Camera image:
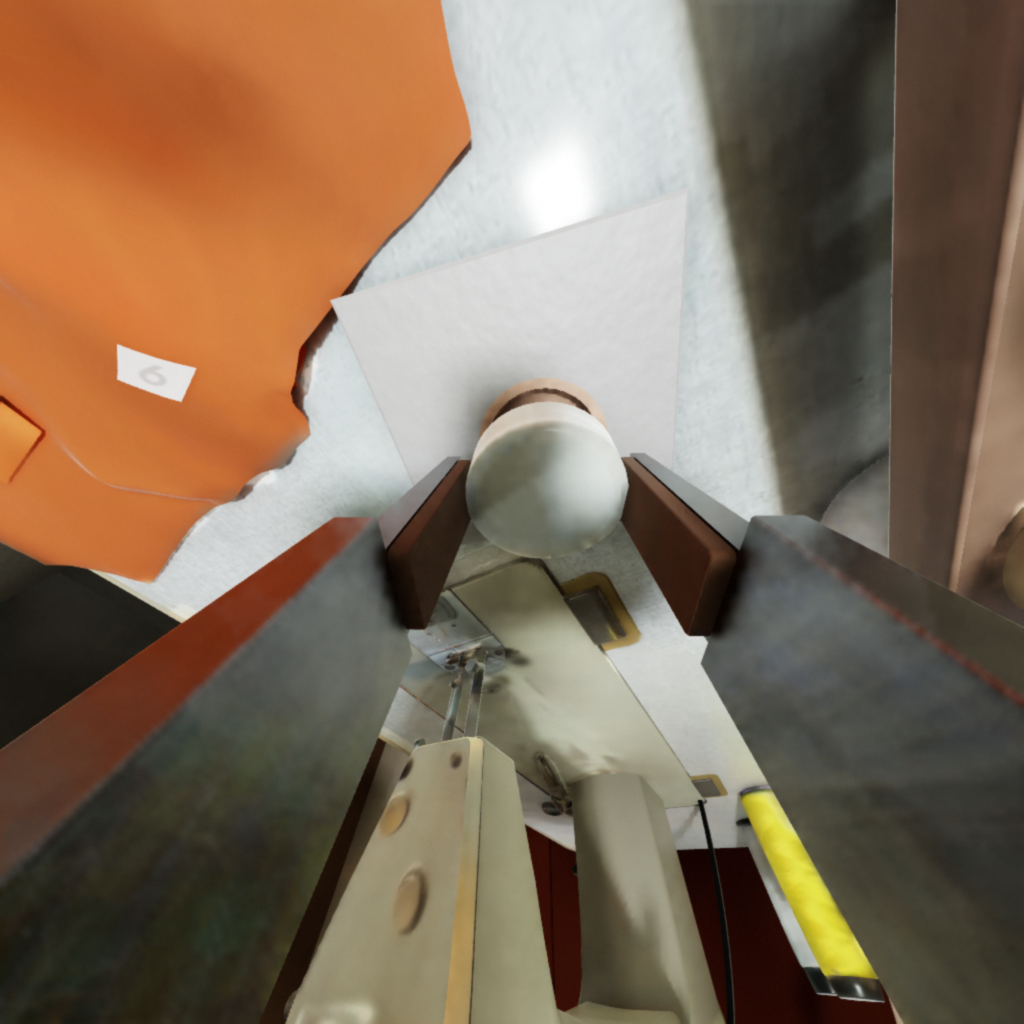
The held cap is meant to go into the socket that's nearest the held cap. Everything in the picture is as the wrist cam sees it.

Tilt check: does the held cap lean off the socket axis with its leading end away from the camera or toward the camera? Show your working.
Leading end at (543, 471)
10 mm back along its center line: (544, 490)
If it were straight, that would be at (544, 487)
The difference has a component of 3.4 px away from the camera
At about 3.29 px/mm, that's 3.4 / 3.29 = 1.0 mm
Its back end leans asin(1.0 / 10) = 6° that way, so its leading end points toward the camera
Answer: Toward
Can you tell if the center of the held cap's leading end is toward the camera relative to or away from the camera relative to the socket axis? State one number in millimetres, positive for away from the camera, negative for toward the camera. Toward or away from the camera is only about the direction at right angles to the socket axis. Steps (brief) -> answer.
Leading end at (543, 471), socket at (542, 446)
Gap along the axis ≈ 31.8 mm
Pushed straight in, it lands at (540, 436)
Its miss has a component of 10.5 px toward the camera
Scale that way ≈ 2.49 px/mm
Offset = 10.5 / 2.49 = 4.2 mm
Answer: -4.2
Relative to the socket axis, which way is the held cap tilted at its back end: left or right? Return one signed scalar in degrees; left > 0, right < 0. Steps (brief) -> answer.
Leading end at (543, 471)
10 mm back along its center line: (544, 490)
If it were straight, that would be at (544, 487)
The difference has a component of 0.0 px left
At about 3.76 px/mm, that's 0.0 / 3.76 = 0.0 mm
Its back end leans asin(0.0 / 10) = 0° that way
Answer: 0
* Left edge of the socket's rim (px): (488, 452)
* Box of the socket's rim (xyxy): [488, 388, 598, 494]
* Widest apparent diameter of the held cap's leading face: 143 px
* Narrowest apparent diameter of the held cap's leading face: 123 px
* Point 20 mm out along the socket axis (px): (544, 467)
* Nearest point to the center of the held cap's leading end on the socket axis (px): (545, 484)
